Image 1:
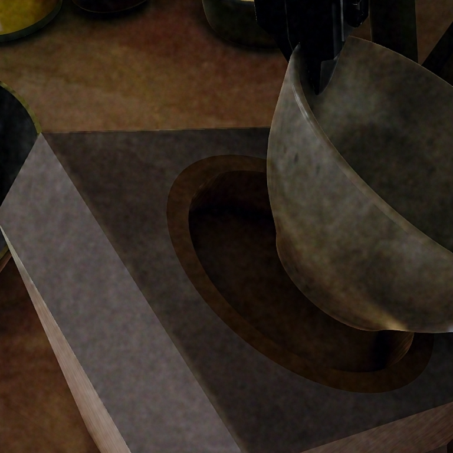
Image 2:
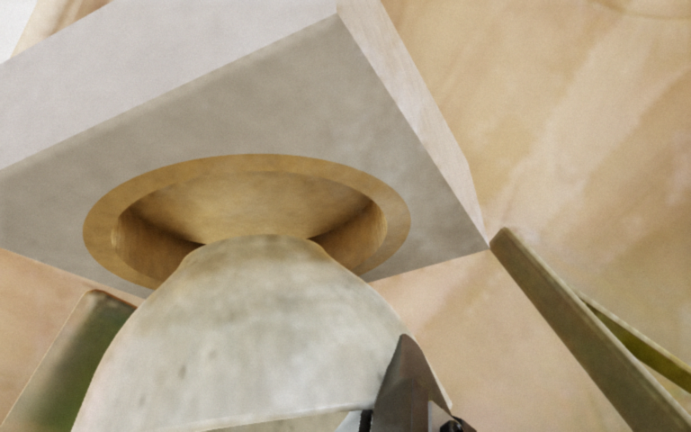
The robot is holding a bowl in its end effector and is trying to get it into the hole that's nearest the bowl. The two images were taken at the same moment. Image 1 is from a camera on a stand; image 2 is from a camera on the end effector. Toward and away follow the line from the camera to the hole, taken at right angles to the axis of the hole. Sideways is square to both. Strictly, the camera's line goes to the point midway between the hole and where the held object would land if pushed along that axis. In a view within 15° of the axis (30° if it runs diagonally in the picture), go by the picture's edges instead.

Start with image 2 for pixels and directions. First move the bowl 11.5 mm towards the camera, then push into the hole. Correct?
Not yet. Swing the bowl's back end 2° left and 3° towards the camera, pivoting on its leading end. Then make that move, and guide it straight in.
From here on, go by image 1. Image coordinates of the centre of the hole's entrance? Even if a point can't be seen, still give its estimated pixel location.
(305, 265)
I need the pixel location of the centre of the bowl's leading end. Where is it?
(337, 273)
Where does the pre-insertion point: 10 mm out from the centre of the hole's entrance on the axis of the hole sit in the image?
(321, 245)
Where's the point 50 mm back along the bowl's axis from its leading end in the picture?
(429, 169)
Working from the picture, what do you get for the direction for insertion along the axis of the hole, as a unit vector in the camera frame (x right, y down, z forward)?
[-0.48, 0.67, 0.57]
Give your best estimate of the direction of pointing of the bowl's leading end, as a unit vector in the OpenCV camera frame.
[-0.53, 0.67, 0.52]
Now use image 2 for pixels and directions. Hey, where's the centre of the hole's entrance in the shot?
(255, 244)
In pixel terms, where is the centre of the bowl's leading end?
(254, 263)
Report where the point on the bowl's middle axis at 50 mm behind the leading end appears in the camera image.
(266, 414)
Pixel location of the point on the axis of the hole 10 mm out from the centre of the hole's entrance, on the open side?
(256, 272)
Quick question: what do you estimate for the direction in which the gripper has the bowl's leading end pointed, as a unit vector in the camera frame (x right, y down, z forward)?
[-0.14, -0.90, 0.41]
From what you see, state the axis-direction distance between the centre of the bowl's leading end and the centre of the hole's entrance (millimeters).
1.7 mm
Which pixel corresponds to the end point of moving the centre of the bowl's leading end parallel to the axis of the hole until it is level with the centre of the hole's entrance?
(254, 258)
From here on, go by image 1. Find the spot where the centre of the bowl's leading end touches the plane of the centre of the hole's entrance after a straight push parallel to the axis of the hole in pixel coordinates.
(334, 276)
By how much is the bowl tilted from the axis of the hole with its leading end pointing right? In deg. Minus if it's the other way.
-2
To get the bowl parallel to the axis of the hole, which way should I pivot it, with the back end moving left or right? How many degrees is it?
left, 2°
